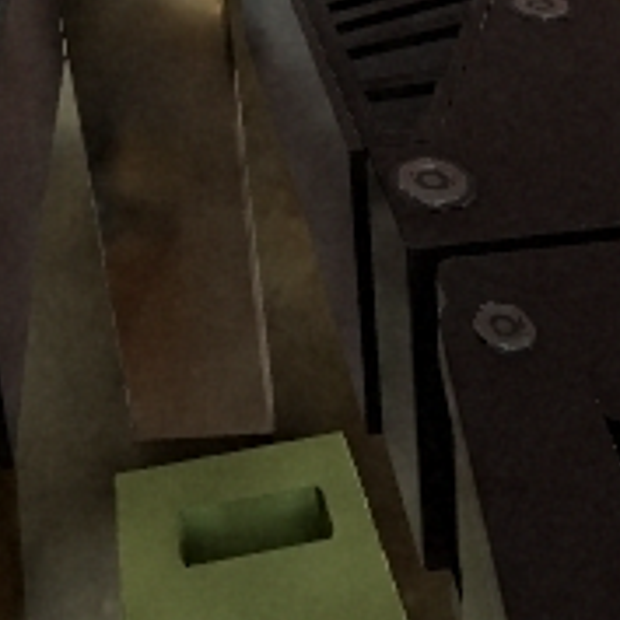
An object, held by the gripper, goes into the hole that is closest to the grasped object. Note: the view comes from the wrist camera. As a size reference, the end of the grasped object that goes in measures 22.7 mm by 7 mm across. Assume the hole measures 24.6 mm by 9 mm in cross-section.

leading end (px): (204, 422)
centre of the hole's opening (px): (253, 524)
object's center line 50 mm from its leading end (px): (165, 135)
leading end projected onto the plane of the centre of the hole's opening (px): (219, 526)
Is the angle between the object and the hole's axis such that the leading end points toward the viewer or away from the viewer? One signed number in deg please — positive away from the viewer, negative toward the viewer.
0
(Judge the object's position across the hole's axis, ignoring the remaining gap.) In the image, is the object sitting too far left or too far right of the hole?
Left
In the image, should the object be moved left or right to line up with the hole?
Right
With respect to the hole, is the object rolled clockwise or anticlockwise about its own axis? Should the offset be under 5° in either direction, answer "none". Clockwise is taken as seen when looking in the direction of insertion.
clockwise
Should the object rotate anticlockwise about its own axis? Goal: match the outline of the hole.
yes
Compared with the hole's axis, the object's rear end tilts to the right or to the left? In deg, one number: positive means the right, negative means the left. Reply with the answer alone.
0
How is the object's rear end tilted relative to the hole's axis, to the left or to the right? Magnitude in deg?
0°
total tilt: 0°
